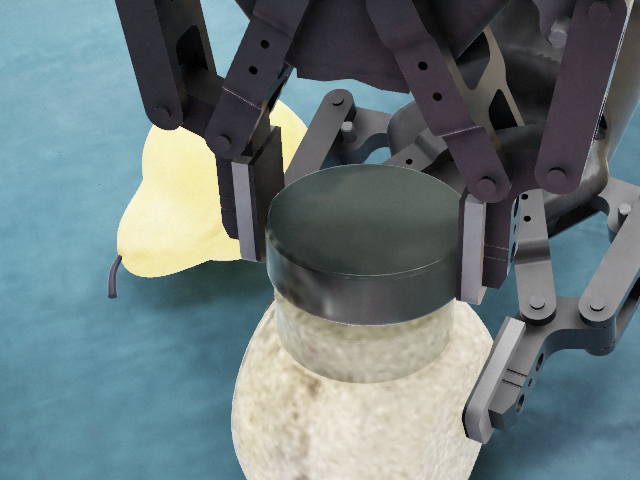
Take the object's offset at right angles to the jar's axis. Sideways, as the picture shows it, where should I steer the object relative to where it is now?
Further left

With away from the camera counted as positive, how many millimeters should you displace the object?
-1 mm

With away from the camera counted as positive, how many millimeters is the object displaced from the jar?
1 mm

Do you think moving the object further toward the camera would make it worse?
No

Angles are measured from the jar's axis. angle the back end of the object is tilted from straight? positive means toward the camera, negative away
-5°
